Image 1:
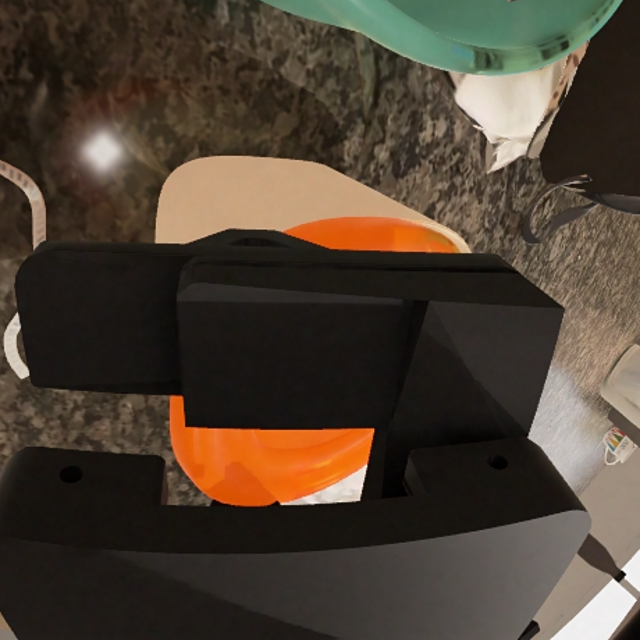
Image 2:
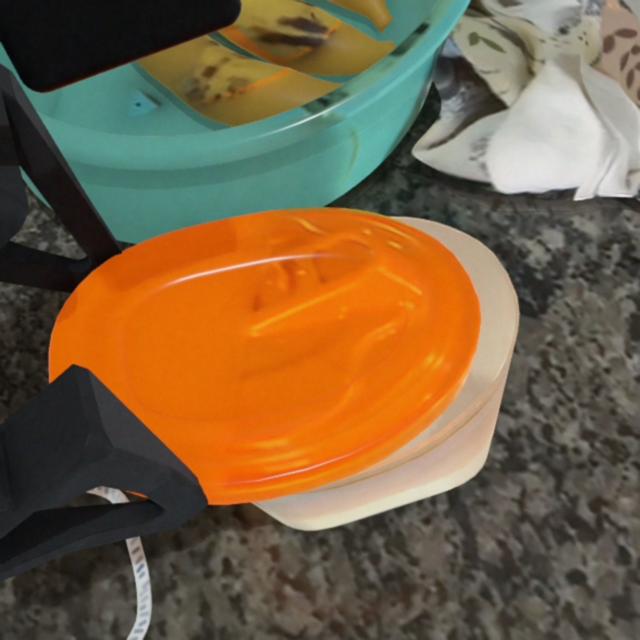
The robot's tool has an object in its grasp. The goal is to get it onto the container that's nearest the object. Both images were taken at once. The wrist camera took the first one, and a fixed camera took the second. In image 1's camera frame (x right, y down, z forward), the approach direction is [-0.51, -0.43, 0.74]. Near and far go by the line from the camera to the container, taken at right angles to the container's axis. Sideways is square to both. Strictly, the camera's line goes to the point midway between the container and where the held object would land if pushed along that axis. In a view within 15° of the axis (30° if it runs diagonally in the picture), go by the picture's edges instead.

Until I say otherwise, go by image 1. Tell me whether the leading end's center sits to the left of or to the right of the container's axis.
Left

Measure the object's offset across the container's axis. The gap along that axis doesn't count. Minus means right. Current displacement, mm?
14 mm

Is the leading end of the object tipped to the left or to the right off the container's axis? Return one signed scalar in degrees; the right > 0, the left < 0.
-12

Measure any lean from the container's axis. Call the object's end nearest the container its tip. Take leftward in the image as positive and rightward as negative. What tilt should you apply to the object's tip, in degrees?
-12°

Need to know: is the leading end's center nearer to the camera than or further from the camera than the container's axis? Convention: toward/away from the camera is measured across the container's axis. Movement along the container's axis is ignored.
Nearer

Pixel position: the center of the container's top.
[365, 326]

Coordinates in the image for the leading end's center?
[343, 359]

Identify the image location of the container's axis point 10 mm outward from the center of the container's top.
[381, 341]

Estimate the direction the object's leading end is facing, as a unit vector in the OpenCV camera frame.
[-0.66, -0.30, 0.69]

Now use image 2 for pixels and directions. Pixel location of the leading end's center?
[270, 346]

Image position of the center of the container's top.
[334, 340]

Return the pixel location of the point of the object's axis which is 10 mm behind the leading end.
[267, 327]

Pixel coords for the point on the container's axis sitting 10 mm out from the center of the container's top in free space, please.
[330, 326]

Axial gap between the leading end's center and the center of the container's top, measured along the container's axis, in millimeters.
14 mm

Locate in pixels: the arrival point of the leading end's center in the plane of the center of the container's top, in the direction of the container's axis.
[279, 365]

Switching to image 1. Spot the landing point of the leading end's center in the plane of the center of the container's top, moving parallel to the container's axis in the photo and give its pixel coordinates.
[321, 337]

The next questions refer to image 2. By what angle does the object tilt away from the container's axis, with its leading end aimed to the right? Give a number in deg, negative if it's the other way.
-9
